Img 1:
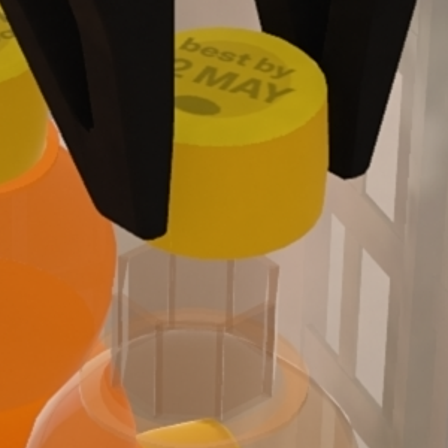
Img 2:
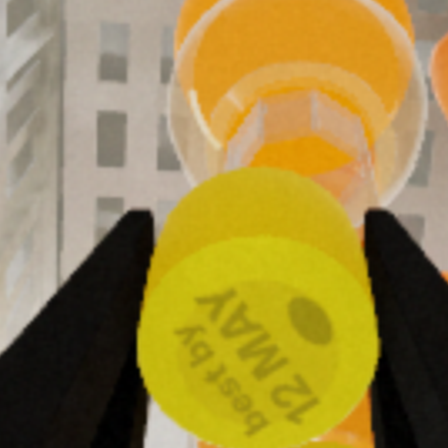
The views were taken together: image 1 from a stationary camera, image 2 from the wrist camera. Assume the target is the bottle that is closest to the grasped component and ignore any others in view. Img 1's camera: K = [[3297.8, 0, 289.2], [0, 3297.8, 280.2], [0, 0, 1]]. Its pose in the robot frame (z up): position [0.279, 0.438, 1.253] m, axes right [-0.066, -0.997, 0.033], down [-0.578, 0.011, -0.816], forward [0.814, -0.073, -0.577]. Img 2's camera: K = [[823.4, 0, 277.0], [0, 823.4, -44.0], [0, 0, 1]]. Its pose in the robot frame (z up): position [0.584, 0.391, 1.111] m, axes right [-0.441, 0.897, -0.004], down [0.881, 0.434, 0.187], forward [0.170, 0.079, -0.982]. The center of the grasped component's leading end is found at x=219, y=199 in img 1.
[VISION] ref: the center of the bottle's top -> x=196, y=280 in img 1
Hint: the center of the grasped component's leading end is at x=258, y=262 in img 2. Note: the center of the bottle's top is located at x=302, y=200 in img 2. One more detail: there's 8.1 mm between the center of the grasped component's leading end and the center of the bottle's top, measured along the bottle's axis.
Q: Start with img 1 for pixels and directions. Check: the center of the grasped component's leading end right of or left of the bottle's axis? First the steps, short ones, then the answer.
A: Leading end at x=219, y=199, bottle at x=196, y=280
Gap along the axis ≈ 8.1 mm
Pushed straight on, it lands at x=218, y=249
Its miss has a component of 21.7 px right
Scale that way ≈ 7.55 px/mm
Offset = 21.7 / 7.55 = 2.9 mm
So: Right

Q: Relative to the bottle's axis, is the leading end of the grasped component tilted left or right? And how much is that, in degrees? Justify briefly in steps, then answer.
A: Leading end at x=219, y=199
10 mm back along its center line: x=219, y=136
If it were straight, that would be at x=221, y=135
The difference has a component of 1.5 px left
At about 7.68 px/mm, that's 1.5 / 7.68 = 0.2 mm
Its back end leans asin(0.2 / 10) = 1° that way, so its leading end points right
So: Right, 1 deg

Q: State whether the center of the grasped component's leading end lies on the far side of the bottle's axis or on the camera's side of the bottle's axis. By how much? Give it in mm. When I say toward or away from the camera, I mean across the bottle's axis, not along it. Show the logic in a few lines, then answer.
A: Img 1: leading end at x=219, y=199, bottle at x=196, y=280
Img 2: leading end at x=258, y=262, bottle at x=302, y=200
Let g be the gap along the axis, d the offset away from img 1's camera, and s the offset to the right in img 1
s ≈ 2.9 mm
In img 1 it looks 10.7 mm out along the axis: 0.82 g + 0.58 d = 10.7
In img 2 it looks -6.3 mm across the axis (right is positive): -0.54 d - 0.84 s = -6.3
Solving: g = 8.0 mm, d = 7.2 mm
So: Far side, 7.2 mm

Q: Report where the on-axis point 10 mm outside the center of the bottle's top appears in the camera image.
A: x=197, y=217

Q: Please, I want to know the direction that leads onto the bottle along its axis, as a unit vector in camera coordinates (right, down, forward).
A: [-0.03, 0.82, 0.58]

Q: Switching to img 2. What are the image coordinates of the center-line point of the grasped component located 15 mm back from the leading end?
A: x=258, y=332

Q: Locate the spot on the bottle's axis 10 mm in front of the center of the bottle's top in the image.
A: x=304, y=236

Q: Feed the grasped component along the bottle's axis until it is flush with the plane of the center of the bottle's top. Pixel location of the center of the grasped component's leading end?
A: x=259, y=231

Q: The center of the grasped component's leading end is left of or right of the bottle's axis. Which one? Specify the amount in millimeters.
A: Left, 6.1 mm
